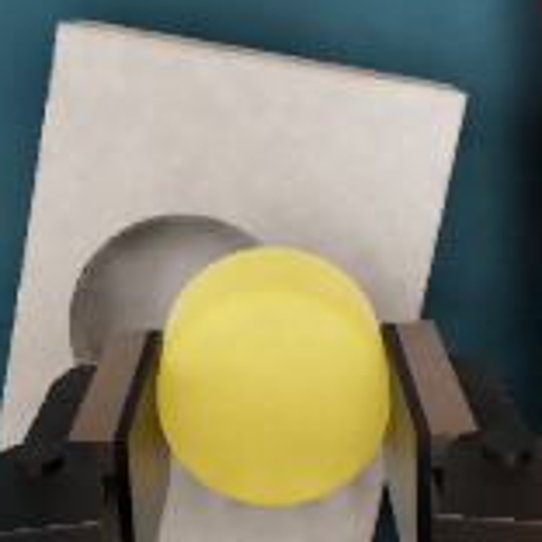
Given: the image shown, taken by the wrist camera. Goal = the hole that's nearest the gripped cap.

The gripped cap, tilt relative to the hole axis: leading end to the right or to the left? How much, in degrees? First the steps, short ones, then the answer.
Leading end at (271,350)
10 mm back along its center line: (272,378)
If it were straight, that would be at (272,374)
The difference has a component of 0.8 px to the right
At about 7.46 px/mm, that's 0.8 / 7.46 = 0.1 mm
Its rear end leans asin(0.1 / 10) = 1° that way, so its leading end points to the left
So: Left, 1°
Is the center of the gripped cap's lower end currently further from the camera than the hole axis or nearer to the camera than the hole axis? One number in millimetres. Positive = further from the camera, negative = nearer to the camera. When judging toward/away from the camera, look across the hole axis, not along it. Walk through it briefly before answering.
Leading end at (271,350), hole at (183,327)
Gap along the axis ≈ 11.6 mm
Pushed straight in, it lands at (271,326)
Its miss has a component of 10.6 px nearer to the camera
Scale that way ≈ 6.28 px/mm
Offset = 10.6 / 6.28 = 1.7 mm
So: -1.7
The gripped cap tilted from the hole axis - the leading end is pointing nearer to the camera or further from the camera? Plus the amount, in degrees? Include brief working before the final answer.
If it were straight, the gripped cap would be seen about 18° from end-on
It's seen about 22° from end-on
Its rear end leans 22 - 18 = 4° further from the camera, so its leading end points nearer to the camera
So: Nearer, 4°
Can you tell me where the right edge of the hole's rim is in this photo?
(299,340)
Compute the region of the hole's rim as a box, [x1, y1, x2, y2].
[68, 214, 299, 437]
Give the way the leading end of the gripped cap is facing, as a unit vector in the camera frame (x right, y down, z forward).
[0.04, -0.23, 0.97]
